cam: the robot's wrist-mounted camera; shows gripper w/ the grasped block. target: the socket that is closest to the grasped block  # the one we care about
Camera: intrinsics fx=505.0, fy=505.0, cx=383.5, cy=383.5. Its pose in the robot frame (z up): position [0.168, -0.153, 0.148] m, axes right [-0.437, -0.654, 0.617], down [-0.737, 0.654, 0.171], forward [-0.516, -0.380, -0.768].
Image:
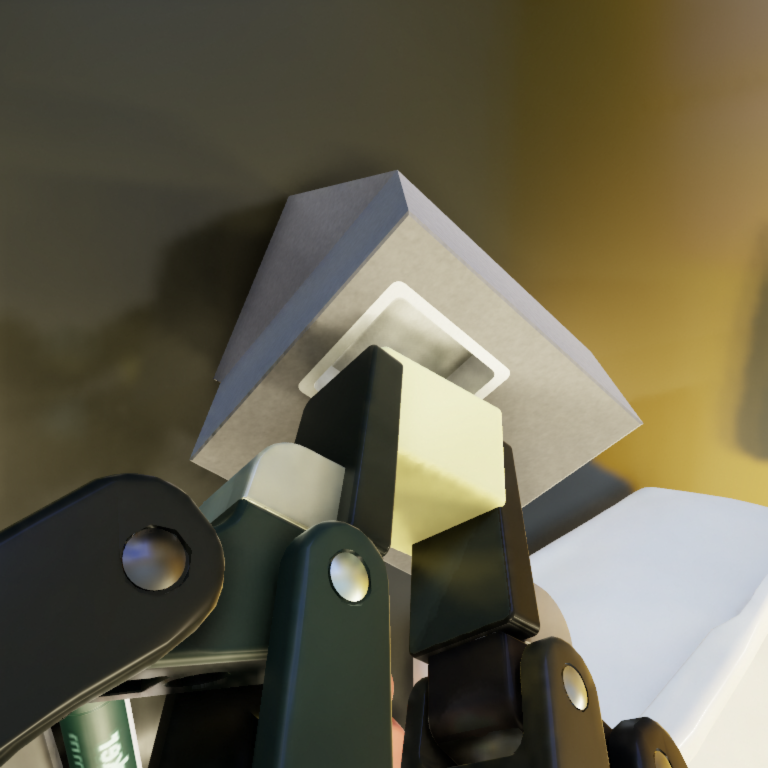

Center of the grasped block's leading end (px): [406, 414]
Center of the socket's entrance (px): [404, 380]
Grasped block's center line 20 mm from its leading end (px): [395, 497]
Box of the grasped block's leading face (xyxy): [317, 340, 504, 471]
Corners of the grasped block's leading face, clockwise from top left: [383, 340], [504, 408], [424, 471], [317, 419]
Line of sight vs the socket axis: 34°
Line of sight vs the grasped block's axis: 48°
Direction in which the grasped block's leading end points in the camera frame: [0.13, -0.70, 0.70]
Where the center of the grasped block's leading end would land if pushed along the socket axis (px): [403, 391]
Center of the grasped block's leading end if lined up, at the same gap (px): [407, 402]

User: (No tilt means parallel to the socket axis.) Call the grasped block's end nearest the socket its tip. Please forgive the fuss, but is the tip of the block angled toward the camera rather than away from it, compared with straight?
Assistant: Yes

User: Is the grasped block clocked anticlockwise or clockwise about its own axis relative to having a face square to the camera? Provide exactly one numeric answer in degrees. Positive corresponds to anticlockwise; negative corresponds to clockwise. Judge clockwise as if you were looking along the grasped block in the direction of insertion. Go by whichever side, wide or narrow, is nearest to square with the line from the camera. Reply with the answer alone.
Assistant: -28

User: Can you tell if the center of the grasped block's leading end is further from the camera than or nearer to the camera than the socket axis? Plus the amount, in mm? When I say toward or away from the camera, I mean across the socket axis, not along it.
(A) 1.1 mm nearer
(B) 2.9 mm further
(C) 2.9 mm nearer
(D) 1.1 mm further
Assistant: B

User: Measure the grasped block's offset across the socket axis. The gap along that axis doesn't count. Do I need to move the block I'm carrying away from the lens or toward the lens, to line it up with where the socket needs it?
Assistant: I need to move it toward the lens.

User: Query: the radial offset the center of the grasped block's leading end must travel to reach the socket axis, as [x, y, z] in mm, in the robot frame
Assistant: [2.6, -1.0, 0.9]

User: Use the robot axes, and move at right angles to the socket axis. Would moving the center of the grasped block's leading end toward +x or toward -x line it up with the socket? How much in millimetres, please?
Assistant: +x, 2.6 mm

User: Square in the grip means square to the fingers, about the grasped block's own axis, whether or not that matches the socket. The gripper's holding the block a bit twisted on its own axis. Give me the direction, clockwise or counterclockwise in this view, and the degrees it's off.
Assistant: Counterclockwise, 9°

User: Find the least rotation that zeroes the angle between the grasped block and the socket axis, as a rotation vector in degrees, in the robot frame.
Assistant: [13, 4, -3]

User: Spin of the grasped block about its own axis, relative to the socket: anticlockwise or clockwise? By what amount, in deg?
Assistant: Anticlockwise, 9°

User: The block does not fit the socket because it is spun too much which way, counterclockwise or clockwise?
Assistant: counterclockwise
